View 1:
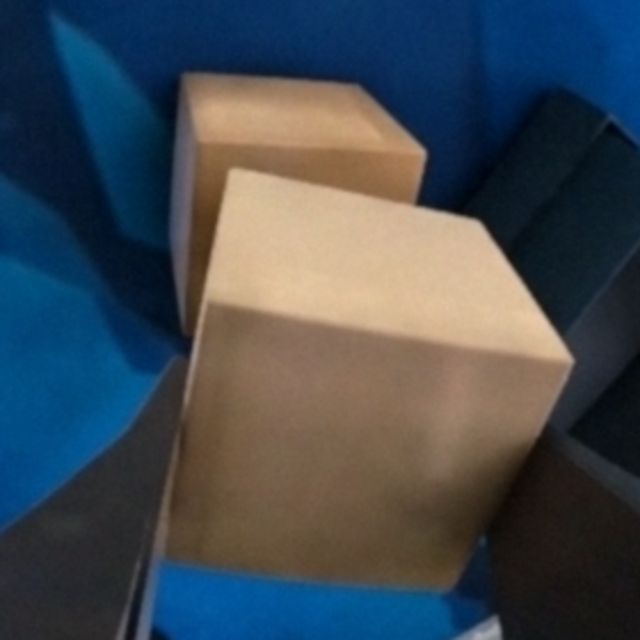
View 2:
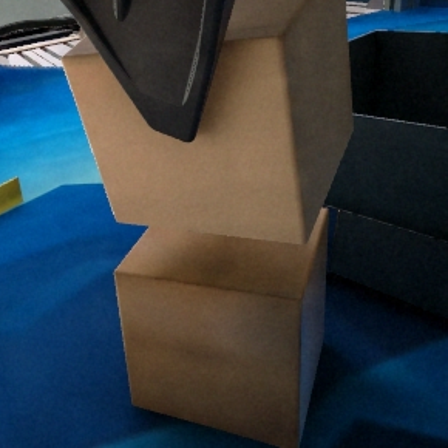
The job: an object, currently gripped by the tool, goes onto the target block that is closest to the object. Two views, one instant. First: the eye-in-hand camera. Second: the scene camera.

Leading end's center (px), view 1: [327, 307]
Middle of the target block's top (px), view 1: [301, 247]
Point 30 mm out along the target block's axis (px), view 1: [331, 312]
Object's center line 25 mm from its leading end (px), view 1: [336, 366]
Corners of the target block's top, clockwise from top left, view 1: [196, 138], [428, 150], [384, 333], [182, 338]
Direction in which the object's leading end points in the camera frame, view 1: [-0.08, -0.40, 0.91]
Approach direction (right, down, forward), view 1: [-0.26, -0.49, 0.83]
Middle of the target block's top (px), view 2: [224, 238]
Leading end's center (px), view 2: [234, 176]
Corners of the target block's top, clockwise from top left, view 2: [172, 194], [329, 207], [302, 302], [111, 271]
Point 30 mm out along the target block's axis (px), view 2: [221, 158]
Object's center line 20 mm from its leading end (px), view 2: [224, 124]
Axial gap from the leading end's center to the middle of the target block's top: 22.9 mm
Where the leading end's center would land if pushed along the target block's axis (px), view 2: [236, 237]
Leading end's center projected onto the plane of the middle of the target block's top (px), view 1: [305, 259]
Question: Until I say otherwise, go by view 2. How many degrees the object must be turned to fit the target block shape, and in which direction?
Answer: 6° counterclockwise
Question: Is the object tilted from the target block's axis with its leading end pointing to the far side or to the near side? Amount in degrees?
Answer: Far side, 10 degrees
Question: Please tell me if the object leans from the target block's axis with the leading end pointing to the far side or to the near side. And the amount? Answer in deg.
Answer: Far side, 10 degrees
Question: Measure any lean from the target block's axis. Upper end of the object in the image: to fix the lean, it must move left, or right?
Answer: right
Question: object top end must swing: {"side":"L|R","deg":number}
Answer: {"side":"R","deg":7}
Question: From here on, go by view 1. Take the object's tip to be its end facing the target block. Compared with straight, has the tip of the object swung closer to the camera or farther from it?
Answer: farther
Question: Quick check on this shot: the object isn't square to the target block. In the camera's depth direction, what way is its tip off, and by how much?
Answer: Away from the camera, 10°
